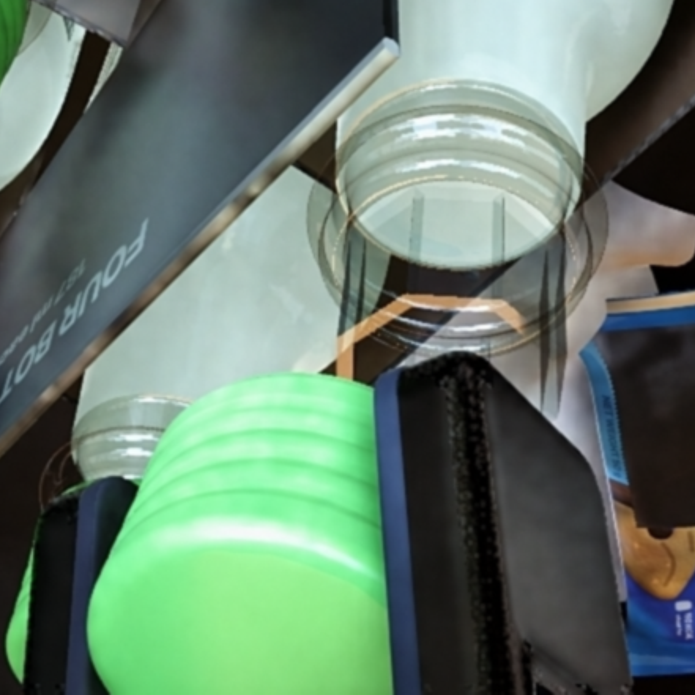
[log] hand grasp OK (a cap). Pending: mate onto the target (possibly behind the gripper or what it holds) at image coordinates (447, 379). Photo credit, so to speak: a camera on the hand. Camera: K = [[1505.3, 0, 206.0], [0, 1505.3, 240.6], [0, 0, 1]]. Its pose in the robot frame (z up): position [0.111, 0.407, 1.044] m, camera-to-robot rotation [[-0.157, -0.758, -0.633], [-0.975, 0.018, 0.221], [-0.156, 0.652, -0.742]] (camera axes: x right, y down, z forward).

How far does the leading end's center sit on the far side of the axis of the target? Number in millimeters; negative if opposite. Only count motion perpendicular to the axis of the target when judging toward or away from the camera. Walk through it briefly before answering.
Leading end at (317, 506), target at (447, 379)
Gap along the axis ≈ 19.1 mm
Pushed straight on, it lands at (340, 328)
Its miss has a component of 40.1 px nearer to the camera
Scale that way ≈ 8.37 px/mm
Offset = 40.1 / 8.37 = 4.8 mm
Answer: -4.8

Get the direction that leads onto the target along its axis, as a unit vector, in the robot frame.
[0.00, 0.00, -1.00]

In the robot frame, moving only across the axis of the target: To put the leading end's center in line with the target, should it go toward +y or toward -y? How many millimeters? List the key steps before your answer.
Move to the right ≈ 9.3 mm, along [-0.14, -0.99, 0.00]
Move further from the camera ≈ 4.8 mm, along [-0.99, 0.14, 0.00]
y: 9.3 × -0.99 + 4.8 × 0.14 = -8.5 mm
Answer: -y, 8.5 mm

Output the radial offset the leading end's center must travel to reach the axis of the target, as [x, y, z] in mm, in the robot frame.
[-6.1, -8.6, 0.0]

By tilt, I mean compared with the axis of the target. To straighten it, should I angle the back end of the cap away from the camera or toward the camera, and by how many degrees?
Away from the camera, 10 degrees

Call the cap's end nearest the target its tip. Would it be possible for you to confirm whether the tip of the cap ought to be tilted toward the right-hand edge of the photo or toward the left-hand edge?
It ought to be tilted toward the left-hand edge.

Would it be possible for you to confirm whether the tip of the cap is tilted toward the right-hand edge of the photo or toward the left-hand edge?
It is tilted toward the right-hand edge.
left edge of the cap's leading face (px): (152, 477)
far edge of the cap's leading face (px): (307, 629)
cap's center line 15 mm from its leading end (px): (274, 652)
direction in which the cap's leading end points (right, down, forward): [0.25, -0.50, 0.83]
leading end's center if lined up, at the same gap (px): (438, 560)
